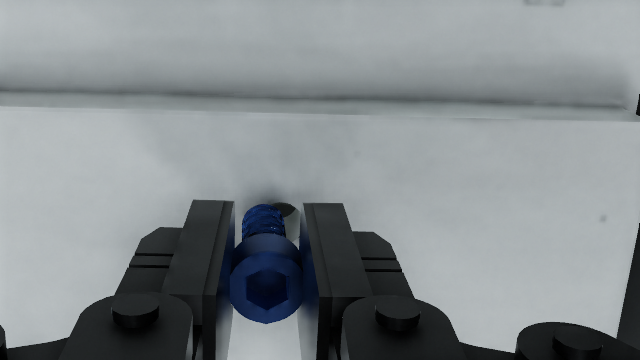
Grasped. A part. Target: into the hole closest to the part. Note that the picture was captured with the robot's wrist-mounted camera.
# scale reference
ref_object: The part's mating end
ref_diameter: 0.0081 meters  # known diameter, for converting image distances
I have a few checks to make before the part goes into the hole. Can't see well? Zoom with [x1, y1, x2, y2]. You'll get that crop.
[190, 170, 340, 320]
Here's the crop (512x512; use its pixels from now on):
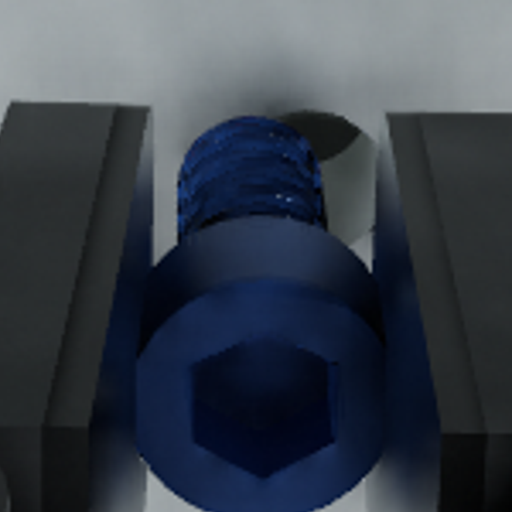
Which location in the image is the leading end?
(249, 179)
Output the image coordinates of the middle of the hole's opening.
(308, 185)
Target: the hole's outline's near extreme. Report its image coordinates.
(303, 112)
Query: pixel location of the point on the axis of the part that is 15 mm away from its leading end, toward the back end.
(256, 287)
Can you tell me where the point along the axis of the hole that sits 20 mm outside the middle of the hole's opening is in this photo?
(324, 335)
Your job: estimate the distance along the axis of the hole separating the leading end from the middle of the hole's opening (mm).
2
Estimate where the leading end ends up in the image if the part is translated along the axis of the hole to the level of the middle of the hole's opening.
(248, 164)
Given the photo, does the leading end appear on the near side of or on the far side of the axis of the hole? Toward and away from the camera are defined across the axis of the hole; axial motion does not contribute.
near side
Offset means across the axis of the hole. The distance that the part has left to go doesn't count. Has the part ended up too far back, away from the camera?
No
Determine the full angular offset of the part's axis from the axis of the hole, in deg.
1
